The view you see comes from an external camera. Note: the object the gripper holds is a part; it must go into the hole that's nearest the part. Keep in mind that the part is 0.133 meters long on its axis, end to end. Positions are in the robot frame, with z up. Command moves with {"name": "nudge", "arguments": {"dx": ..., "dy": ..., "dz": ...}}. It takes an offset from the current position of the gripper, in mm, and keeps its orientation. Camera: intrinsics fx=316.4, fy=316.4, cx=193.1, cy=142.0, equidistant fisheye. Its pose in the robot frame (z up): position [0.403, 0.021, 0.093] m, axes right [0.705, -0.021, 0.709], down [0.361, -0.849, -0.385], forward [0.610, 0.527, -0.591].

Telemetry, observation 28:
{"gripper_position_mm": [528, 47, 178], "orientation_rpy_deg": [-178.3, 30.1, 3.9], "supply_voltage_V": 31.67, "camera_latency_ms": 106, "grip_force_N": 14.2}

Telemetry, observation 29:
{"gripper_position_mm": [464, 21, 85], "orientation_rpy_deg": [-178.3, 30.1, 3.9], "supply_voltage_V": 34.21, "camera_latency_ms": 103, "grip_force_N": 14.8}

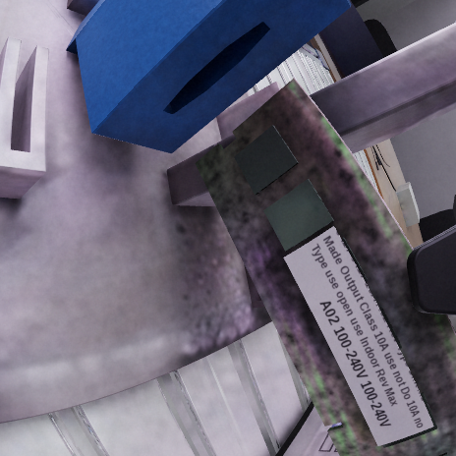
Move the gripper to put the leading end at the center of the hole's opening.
{"name": "nudge", "arguments": {"dx": -4, "dy": 17, "dz": -4}}
